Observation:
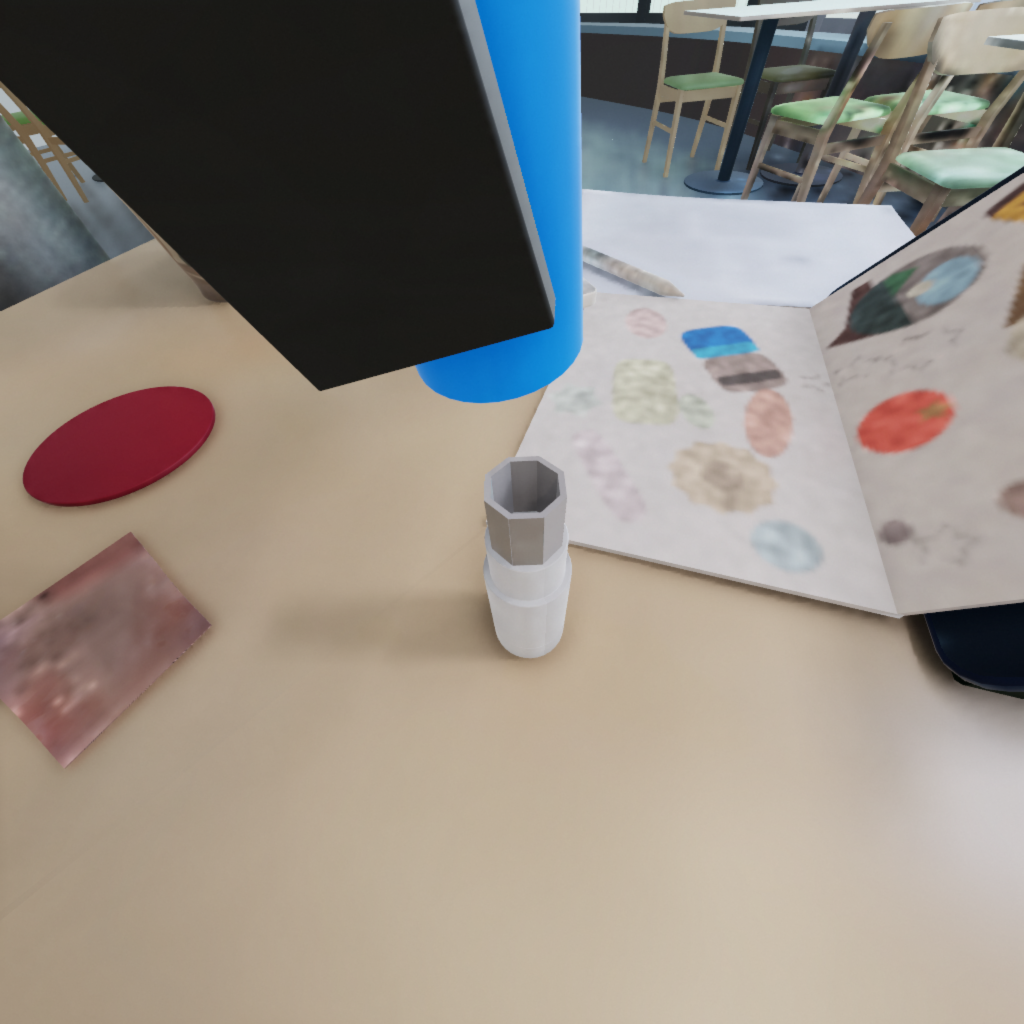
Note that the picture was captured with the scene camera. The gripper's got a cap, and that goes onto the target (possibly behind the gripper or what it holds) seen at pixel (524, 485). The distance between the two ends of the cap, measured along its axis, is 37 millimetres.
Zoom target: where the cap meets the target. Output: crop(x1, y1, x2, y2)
crop(360, 220, 740, 600)
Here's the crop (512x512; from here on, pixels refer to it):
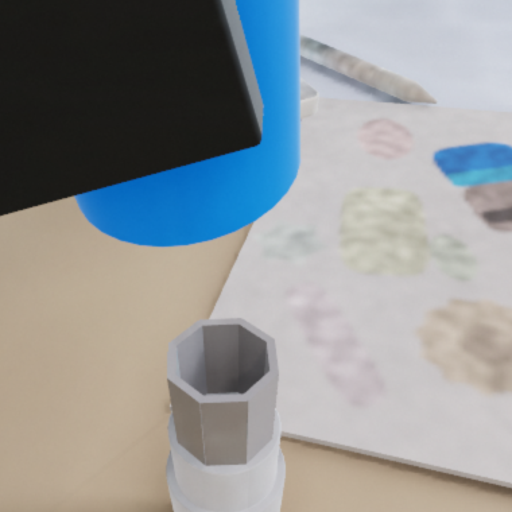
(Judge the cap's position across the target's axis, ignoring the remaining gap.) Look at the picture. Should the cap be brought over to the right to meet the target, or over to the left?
right
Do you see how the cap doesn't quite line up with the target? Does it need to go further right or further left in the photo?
It needs to go further right.
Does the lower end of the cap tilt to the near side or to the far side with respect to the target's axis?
Far side
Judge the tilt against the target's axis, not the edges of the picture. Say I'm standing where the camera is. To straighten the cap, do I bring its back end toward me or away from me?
Away
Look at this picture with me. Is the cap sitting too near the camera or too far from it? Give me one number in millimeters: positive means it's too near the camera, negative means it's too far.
+3.3 mm
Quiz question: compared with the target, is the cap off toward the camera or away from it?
Toward it
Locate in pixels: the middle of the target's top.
(221, 358)
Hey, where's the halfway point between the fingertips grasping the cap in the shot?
(120, 47)
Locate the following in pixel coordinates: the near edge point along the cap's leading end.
(189, 246)
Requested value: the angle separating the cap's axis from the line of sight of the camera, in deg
56
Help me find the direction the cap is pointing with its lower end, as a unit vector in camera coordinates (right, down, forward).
[0.16, 0.53, 0.83]
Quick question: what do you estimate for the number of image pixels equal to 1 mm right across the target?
6.2
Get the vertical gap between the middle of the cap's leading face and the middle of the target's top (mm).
34.9
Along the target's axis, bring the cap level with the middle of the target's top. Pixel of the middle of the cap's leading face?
(202, 375)
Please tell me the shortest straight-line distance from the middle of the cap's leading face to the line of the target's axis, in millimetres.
4.7
